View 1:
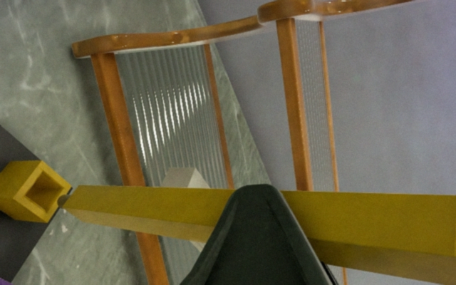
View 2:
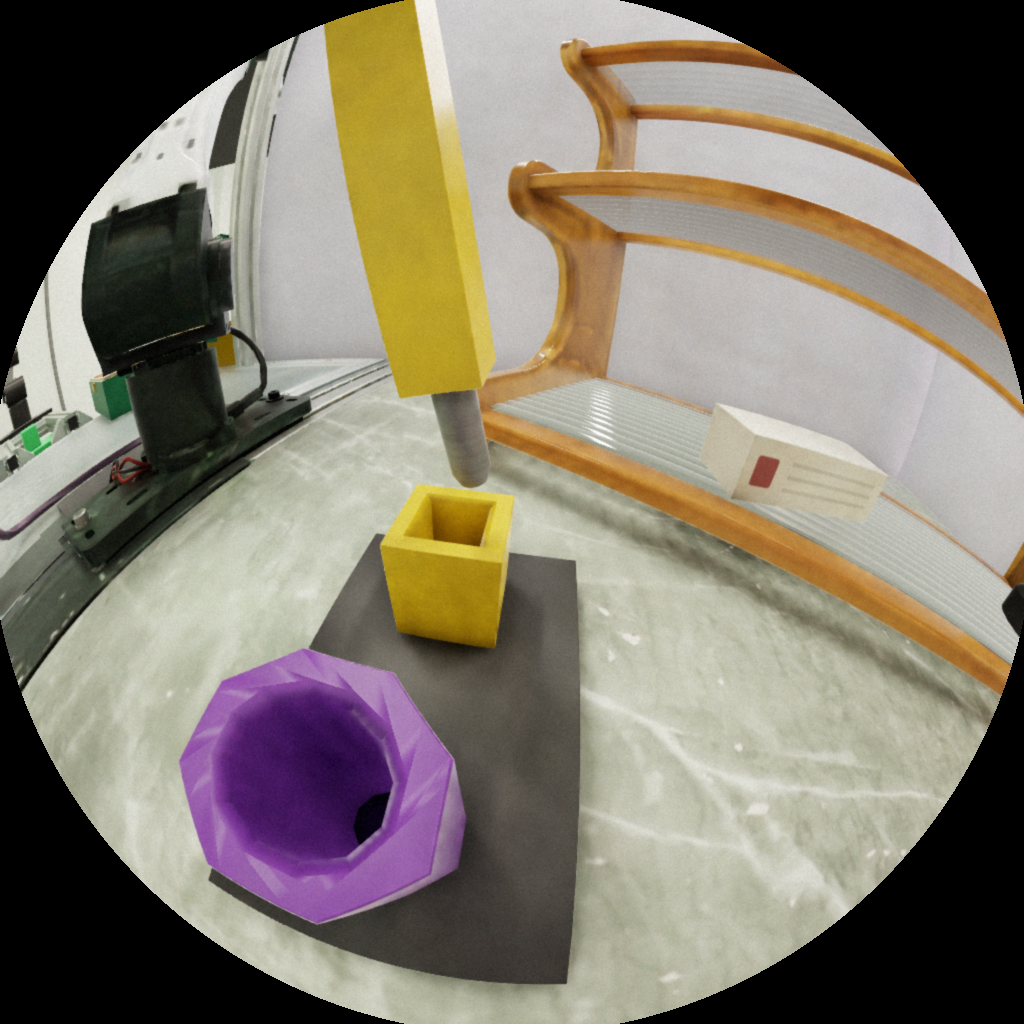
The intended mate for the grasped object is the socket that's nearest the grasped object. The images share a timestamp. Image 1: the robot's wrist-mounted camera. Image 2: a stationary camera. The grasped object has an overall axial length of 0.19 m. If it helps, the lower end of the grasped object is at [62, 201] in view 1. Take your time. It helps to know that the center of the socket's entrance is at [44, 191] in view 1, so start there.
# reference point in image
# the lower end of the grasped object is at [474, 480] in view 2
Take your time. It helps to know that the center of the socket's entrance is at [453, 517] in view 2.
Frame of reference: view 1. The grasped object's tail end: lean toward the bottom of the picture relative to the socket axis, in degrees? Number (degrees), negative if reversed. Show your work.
Leading end at [62, 201]
50 mm back along its center line: [109, 206]
If it were straight, that would be at [129, 205]
The difference has a component of 1.7 px toward the bottom of the picture
At about 2.1 px/mm, that's 1.7 / 2.1 = 0.8 mm
Its tail end leans asin(0.8 / 50) = 1° that way, so its leading end points toward the top of the picture
Answer: +1
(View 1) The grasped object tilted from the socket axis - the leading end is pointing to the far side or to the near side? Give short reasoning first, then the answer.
If it were straight, the grasped object would be seen about 38° from end-on
It's seen about 24° from end-on
Its tail end leans 38 - 24 = 14° to the near side, so its leading end points to the far side
Answer: Far side
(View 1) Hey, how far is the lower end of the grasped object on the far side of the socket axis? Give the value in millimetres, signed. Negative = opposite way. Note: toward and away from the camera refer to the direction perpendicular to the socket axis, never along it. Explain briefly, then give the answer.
View 1: leading end at [62, 201], socket at [44, 191]
View 2: leading end at [474, 480], socket at [453, 517]
Let g be the gap along the axis, d the offset away from view 1's camera, and s the offset downward in view 1
s ≈ 5.0 mm
In view 1 it looks 9.2 mm out along the axis: 0.58 g + 0.82 d - 0.02 s = 9.2
In view 2 it looks 7.5 mm out along the axis: 0.82 g + 0.17 d - 0.55 s = 7.5
Solving: g = 11.9 mm, d = 2.9 mm
Answer: +2.9
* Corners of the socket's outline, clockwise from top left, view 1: [43, 171], [63, 187], [46, 212], [24, 195]
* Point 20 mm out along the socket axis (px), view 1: [68, 192]
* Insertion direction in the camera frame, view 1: [-0.90, 0.04, 0.44]
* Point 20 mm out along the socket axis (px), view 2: [453, 435]
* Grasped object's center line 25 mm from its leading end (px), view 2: [446, 362]
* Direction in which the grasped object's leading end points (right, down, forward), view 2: [0.13, 0.75, 0.65]
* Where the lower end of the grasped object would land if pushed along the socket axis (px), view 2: [472, 527]
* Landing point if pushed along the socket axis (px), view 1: [48, 200]
